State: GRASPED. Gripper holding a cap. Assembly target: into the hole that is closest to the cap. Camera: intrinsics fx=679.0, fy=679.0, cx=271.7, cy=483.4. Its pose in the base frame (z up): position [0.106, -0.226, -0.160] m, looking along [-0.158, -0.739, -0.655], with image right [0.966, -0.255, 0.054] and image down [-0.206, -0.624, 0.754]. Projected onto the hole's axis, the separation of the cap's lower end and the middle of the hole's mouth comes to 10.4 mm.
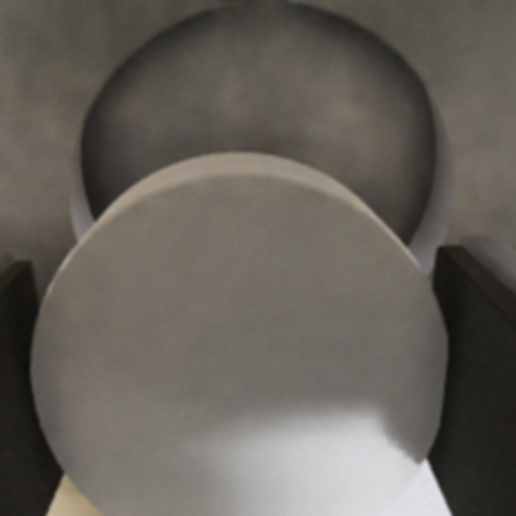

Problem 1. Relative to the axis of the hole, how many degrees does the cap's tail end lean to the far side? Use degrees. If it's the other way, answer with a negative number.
-17

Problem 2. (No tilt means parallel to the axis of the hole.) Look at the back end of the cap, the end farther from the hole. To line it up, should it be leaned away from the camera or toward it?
Away

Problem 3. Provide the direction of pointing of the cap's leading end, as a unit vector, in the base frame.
[-0.08, -0.29, -0.96]

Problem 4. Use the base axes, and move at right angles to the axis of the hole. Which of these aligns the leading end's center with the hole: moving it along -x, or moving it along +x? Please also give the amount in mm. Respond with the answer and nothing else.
7 mm +x

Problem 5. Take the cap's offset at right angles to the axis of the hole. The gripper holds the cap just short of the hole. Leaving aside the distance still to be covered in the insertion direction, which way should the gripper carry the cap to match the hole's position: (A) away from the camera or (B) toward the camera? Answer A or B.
B

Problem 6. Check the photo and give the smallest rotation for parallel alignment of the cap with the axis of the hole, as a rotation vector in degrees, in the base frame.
[17, -4, 0]

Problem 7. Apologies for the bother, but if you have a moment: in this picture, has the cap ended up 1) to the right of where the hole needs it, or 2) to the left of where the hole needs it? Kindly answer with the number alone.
2

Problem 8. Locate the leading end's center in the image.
x=241, y=346

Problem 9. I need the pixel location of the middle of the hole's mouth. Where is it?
x=264, y=224

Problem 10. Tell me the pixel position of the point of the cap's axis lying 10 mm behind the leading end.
x=242, y=371

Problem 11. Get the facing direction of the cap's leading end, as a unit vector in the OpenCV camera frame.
[-0.05, -0.53, 0.85]

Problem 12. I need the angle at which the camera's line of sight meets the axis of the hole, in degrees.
28

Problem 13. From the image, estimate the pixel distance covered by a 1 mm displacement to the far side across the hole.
6.5

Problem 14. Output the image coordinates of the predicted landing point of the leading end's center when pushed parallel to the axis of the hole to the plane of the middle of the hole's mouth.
x=240, y=305

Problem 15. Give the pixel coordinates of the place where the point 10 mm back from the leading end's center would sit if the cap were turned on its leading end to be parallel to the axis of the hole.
x=243, y=390
